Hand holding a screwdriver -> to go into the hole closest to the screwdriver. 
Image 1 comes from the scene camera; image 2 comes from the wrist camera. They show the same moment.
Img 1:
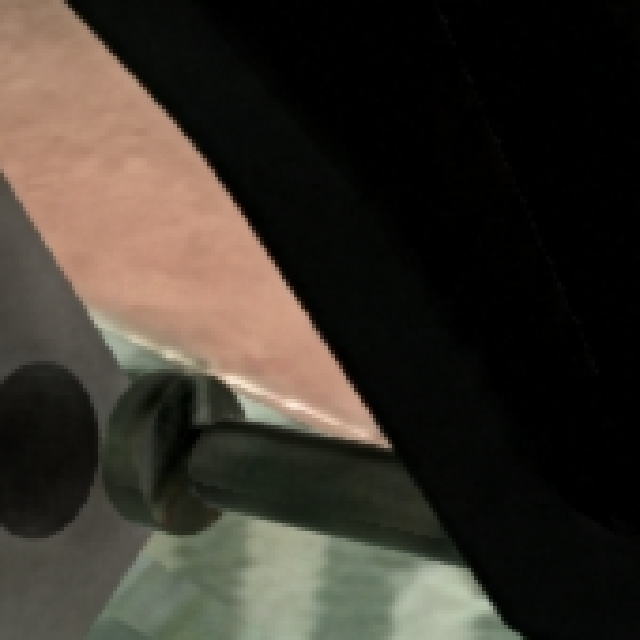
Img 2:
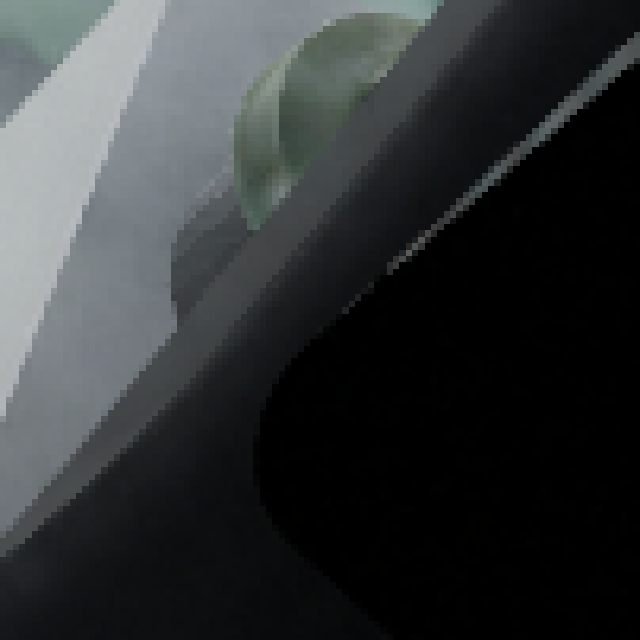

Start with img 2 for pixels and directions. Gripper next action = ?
Tilt the screwdriver's tail end 5.9 degrees left, pivoting on its leading end. Move the screwdriver 2.0 mm right and 1.6 mm toward the bottom of the picture. Then push it straight in.
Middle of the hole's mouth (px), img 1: x=39, y=450
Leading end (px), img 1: x=147, y=445
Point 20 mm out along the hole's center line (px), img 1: x=294, y=474
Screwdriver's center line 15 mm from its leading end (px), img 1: x=337, y=487
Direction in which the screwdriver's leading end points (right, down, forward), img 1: [-0.70, -0.15, 0.70]
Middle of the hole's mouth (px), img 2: x=315, y=289
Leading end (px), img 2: x=346, y=179
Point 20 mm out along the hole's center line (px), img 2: x=556, y=106
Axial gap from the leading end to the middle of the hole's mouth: 6.9 mm
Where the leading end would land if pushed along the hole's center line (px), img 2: x=272, y=239
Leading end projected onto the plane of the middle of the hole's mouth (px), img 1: x=65, y=438
